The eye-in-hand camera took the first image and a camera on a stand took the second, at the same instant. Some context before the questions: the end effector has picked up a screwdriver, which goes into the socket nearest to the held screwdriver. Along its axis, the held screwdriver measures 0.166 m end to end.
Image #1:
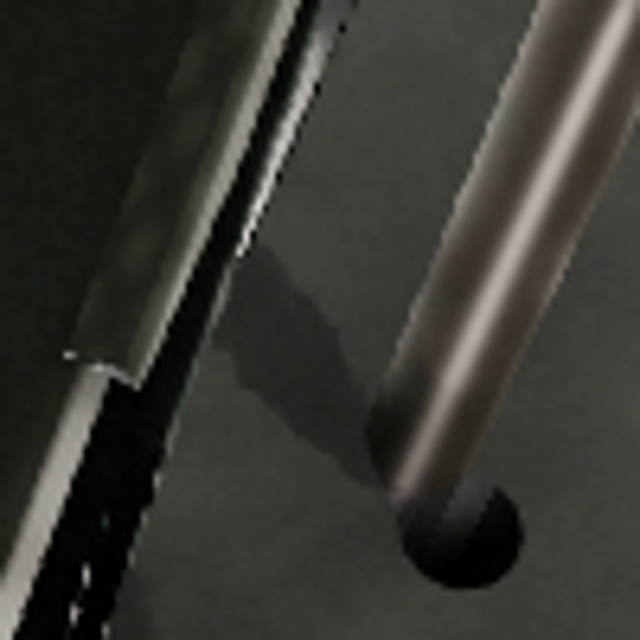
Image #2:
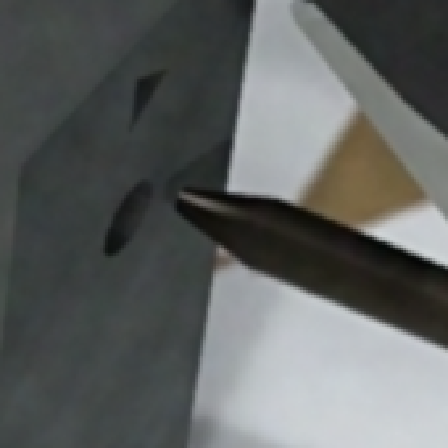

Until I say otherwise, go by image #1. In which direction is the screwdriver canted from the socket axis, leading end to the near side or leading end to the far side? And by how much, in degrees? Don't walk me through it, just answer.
Far side, 8.0°
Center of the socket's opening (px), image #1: (461, 530)
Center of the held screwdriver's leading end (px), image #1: (401, 482)
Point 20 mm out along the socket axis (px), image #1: (555, 343)
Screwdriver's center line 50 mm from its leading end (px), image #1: (580, 74)
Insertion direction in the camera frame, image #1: [-0.30, 0.65, 0.70]
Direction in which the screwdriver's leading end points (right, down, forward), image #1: [-0.24, 0.56, 0.79]
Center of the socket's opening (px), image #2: (128, 217)
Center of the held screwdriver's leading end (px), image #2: (181, 200)
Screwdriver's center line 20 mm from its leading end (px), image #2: (416, 296)
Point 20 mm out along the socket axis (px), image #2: (357, 343)
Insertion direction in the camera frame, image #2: [-0.83, -0.47, 0.29]
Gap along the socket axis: 2.2 mm
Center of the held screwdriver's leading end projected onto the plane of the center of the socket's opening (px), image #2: (156, 186)
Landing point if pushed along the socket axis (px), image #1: (391, 502)

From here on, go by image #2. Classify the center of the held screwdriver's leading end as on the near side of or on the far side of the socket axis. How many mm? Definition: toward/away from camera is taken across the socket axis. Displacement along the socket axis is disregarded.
Far side, 2.4 mm

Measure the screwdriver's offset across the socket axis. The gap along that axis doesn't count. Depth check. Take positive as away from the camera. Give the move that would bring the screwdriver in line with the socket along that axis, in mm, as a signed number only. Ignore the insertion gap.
-2.4
